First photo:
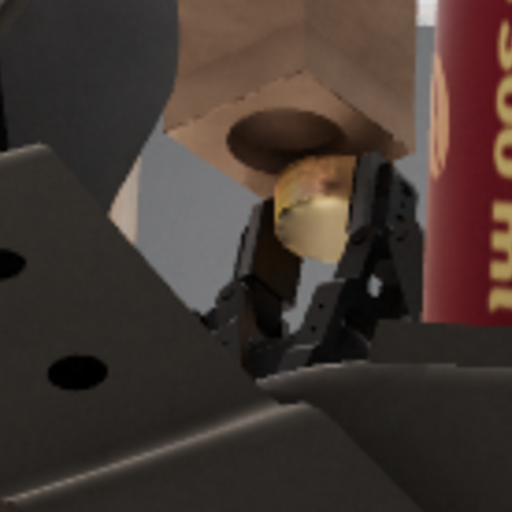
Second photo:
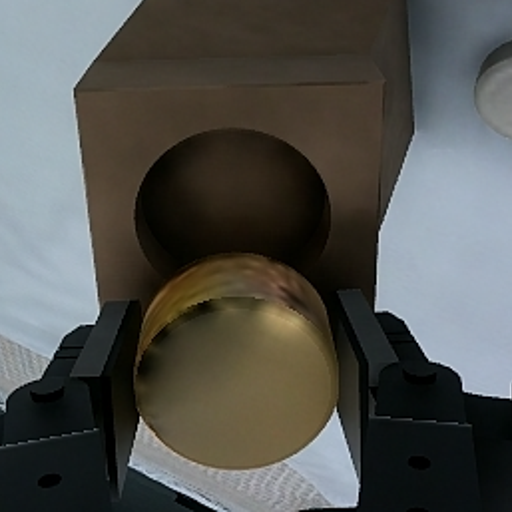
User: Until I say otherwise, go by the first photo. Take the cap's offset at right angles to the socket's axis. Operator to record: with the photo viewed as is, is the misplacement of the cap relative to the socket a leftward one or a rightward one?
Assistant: Rightward
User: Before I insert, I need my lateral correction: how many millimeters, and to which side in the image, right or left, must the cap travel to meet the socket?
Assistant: 16 mm, left
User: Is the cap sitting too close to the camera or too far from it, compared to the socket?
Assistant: Too far
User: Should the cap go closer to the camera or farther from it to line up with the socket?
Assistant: Closer
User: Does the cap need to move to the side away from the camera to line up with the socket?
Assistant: No
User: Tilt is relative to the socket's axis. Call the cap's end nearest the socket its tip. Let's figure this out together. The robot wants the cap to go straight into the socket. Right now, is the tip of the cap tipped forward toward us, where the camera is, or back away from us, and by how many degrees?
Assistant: Back away from us, 3 degrees.
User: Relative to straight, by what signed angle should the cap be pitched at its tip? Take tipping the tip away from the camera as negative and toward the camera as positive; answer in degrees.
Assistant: +3°
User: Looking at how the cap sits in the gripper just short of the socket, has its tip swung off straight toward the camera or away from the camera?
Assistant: Its tip has swung 3° away from the camera.
